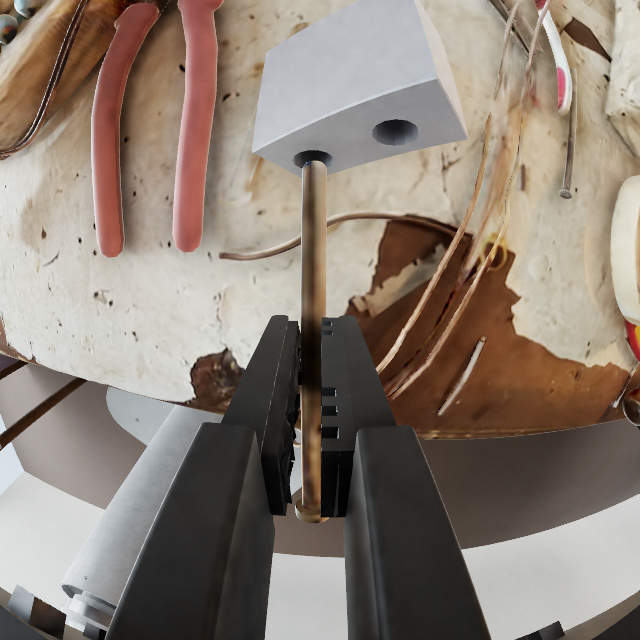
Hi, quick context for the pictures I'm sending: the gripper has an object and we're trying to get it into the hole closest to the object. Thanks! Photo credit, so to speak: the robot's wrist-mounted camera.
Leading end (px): [314, 163]
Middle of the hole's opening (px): [313, 160]
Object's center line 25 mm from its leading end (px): [313, 267]
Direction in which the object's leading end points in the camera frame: [0.01, -1.00, -0.06]
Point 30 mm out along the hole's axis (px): [310, 270]
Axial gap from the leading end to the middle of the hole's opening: 5.4 mm
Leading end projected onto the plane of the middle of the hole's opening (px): [315, 145]
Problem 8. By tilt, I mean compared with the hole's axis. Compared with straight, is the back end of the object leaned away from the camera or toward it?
Away from the camera
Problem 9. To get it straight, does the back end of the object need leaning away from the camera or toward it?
Toward the camera
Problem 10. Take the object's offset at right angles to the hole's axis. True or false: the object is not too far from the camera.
True
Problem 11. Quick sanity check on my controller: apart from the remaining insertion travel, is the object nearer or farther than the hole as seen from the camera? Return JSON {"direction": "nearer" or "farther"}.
{"direction": "nearer"}
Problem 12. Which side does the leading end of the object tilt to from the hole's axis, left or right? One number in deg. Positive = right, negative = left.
-1
